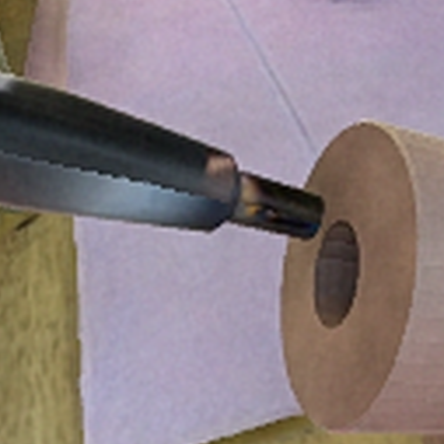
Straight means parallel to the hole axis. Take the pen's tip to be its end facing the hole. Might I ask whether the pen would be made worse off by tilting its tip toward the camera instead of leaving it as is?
No

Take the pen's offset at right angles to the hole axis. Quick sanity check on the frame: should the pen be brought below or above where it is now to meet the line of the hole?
Below

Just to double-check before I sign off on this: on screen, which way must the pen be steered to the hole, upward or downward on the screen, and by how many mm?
Downward, 6 mm

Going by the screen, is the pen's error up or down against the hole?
The error is up on the screen.

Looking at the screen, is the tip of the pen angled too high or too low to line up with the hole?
Too low

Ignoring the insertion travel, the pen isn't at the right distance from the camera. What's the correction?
Move it farther from the camera.
